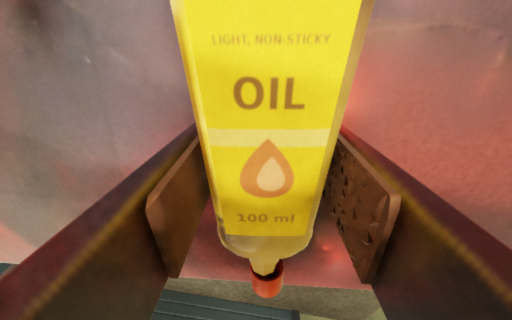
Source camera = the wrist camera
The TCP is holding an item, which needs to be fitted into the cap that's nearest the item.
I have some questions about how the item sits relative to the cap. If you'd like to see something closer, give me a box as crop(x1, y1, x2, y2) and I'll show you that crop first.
crop(230, 200, 340, 310)
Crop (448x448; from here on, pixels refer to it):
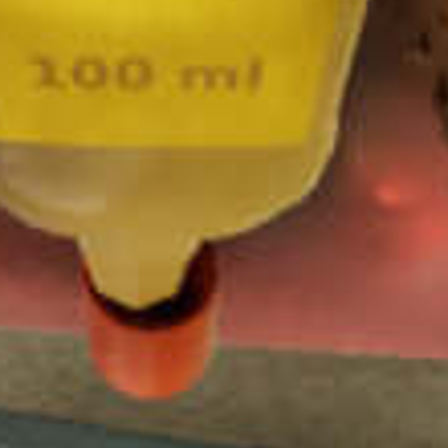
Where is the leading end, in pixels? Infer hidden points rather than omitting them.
(136, 252)
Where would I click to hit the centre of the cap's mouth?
(150, 264)
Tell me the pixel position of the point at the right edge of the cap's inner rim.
(209, 265)
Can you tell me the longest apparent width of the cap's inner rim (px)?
118 px
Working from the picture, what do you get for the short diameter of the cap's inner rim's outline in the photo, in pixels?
109 px
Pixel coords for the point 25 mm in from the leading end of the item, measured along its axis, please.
(139, 160)
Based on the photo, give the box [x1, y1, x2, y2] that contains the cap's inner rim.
[92, 212, 208, 322]
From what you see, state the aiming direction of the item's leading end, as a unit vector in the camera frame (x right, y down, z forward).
[0.01, 0.77, 0.63]
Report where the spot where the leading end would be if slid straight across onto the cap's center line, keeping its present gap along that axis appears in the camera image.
(150, 253)
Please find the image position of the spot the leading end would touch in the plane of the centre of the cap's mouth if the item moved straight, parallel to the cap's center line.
(136, 263)
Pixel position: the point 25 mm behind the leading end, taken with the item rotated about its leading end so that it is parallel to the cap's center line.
(136, 139)
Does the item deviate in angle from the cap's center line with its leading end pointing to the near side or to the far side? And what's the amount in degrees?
Far side, 7°
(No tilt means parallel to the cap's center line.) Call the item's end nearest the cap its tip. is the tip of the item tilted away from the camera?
yes
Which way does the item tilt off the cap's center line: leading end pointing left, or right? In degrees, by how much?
Left, 1°
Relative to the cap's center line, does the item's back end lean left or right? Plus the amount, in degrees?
Right, 1°
